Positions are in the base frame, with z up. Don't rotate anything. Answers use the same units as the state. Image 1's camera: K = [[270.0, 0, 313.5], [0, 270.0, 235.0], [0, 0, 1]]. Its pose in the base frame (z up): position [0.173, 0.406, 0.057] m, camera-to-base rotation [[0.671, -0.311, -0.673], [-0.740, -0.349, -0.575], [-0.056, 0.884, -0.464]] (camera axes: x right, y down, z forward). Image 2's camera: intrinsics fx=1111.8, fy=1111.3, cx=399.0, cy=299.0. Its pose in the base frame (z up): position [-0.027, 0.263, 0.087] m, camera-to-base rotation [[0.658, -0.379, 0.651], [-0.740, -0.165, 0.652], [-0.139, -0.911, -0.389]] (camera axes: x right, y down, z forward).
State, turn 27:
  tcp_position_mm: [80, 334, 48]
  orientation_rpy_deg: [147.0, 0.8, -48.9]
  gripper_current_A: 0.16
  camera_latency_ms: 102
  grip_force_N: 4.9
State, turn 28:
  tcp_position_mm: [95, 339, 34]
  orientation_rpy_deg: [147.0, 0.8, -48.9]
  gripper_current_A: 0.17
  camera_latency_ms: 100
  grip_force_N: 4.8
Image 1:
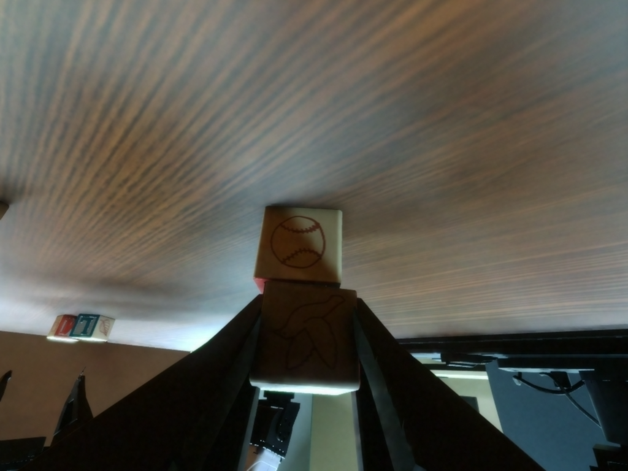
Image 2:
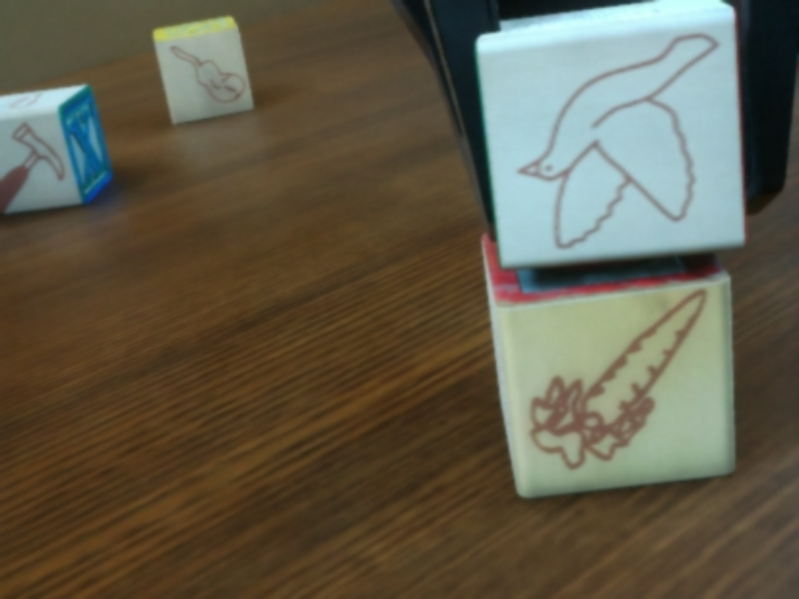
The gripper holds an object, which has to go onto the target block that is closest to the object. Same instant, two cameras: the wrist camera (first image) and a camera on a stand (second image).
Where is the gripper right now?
[95, 339, 34]

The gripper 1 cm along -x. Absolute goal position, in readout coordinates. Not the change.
[85, 339, 34]
